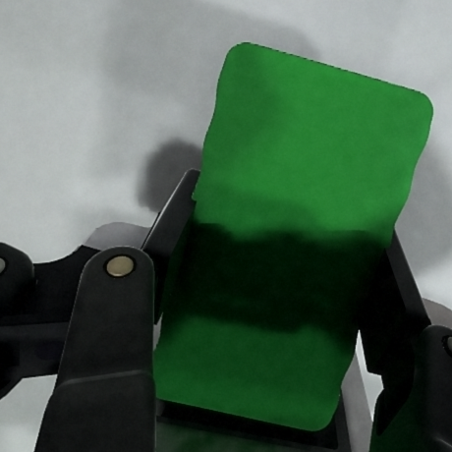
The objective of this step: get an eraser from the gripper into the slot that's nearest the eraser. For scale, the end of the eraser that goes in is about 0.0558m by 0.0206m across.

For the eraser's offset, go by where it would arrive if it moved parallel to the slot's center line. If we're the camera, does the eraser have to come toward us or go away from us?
away from us

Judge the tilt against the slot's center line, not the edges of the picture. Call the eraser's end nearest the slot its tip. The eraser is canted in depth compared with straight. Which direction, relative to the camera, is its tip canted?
Toward the camera

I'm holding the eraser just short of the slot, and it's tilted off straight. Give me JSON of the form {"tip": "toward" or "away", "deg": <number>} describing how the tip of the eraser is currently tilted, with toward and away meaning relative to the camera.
{"tip": "toward", "deg": 9}

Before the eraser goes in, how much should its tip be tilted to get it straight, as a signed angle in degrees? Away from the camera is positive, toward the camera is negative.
+9°

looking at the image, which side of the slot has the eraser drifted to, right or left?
left
